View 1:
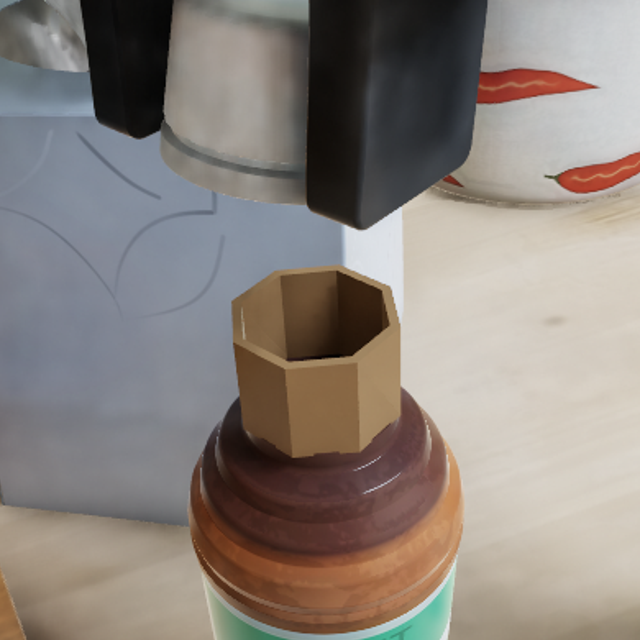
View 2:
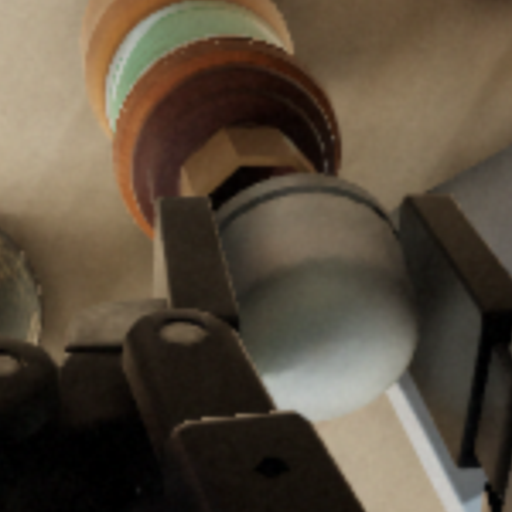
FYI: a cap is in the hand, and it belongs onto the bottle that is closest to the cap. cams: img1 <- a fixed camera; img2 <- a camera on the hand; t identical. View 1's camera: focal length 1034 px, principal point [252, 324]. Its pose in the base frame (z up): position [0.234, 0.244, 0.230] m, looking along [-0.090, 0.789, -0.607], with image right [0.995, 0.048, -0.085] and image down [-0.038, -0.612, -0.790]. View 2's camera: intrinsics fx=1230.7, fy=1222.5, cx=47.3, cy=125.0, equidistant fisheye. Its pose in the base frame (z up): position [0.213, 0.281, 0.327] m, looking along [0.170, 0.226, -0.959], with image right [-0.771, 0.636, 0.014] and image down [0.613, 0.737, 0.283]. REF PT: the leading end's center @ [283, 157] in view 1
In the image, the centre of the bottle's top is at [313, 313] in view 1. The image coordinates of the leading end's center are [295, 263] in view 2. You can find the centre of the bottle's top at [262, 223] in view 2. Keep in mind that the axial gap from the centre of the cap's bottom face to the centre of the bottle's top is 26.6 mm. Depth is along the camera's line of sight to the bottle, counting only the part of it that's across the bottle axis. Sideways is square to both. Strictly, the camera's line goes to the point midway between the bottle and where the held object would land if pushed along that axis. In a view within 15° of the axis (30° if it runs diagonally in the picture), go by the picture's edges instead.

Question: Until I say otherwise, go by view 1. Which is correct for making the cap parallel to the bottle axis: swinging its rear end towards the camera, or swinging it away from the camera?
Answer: towards
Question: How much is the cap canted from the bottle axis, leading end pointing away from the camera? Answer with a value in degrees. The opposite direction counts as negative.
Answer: -8
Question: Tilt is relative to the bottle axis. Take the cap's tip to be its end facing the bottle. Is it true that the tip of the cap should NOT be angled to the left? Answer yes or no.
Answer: yes
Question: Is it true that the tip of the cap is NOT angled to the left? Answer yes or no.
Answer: no
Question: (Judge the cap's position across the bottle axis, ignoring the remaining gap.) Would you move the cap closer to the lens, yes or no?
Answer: No
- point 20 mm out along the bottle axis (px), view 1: [305, 189]
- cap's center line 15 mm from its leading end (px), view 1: [294, 33]
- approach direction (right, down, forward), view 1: [0.09, 0.79, 0.61]
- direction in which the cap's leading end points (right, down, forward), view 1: [-0.07, 0.87, 0.50]
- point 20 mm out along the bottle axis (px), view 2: [286, 271]
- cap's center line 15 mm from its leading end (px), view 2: [313, 327]
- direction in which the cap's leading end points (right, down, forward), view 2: [0.01, -0.47, 0.88]
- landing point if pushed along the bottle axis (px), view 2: [262, 200]
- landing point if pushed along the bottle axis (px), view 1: [296, 329]
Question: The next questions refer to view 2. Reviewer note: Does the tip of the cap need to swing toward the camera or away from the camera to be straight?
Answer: The tip needs to swing 10° away from the camera.
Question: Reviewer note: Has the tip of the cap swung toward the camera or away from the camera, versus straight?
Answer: The tip has swung 10° toward the camera.
